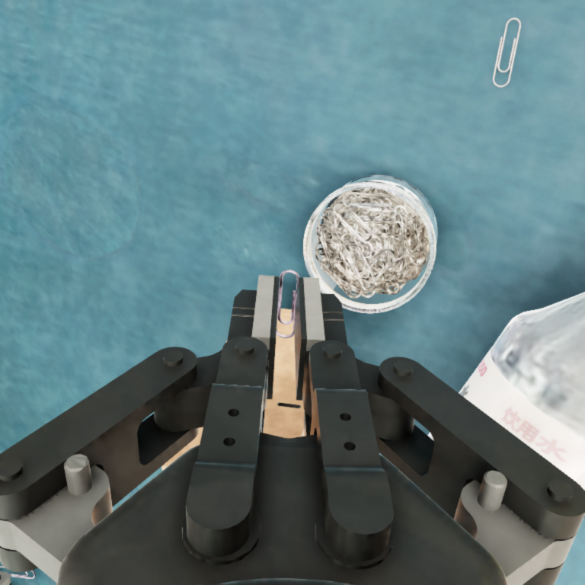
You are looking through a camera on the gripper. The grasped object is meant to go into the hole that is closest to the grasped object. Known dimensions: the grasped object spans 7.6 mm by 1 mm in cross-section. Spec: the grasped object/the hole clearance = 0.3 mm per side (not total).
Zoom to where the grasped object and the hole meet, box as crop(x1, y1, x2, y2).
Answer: crop(160, 230, 360, 430)
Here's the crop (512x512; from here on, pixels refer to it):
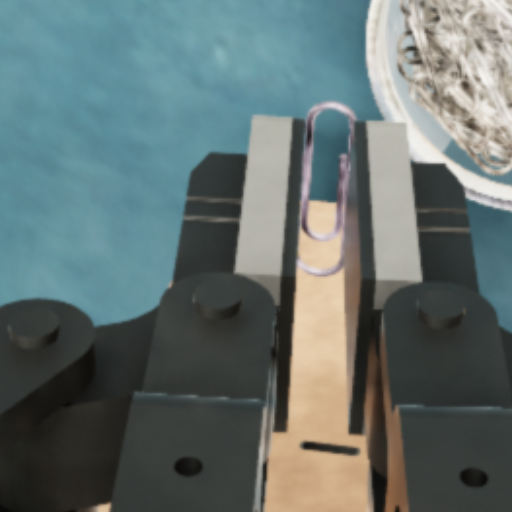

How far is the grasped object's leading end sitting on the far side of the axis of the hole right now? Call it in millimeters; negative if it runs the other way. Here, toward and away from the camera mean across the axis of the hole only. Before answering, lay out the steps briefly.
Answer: Leading end at (317, 275), hole at (329, 448)
Gap along the axis ≈ 34.4 mm
Pushed straight in, it lands at (329, 463)
Its miss has a component of 14.8 px closer to the camera
Scale that way ≈ 4.68 px/mm
Offset = 14.8 / 4.68 = 3.2 mm
So: -3.2

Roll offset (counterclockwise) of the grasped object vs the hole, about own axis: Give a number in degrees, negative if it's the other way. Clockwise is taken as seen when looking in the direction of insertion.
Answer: 5

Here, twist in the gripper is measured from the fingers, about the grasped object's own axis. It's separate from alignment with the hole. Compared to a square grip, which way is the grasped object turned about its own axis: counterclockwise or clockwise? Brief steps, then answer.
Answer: Across its leading end, its midline runs from (295, 272) to (339, 278)
Square in the fingers, that would run from (295, 274) to (339, 276)
So it's rolled about 8° clockwise
So: Clockwise

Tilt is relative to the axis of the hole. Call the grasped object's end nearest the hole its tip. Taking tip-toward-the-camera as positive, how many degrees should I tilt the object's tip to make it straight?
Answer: 5 degrees

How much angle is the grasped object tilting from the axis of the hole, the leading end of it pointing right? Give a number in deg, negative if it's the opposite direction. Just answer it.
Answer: -6

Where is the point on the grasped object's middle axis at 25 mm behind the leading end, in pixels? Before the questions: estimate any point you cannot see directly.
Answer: (327, 126)

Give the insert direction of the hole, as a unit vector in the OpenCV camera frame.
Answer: [0.04, 0.84, 0.54]

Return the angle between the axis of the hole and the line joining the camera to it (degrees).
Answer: 47 degrees

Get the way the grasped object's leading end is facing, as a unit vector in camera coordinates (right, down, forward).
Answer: [-0.06, 0.79, 0.61]

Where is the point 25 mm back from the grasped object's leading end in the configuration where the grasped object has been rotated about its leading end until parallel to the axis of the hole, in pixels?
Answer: (307, 118)

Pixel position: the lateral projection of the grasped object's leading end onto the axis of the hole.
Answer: (318, 261)
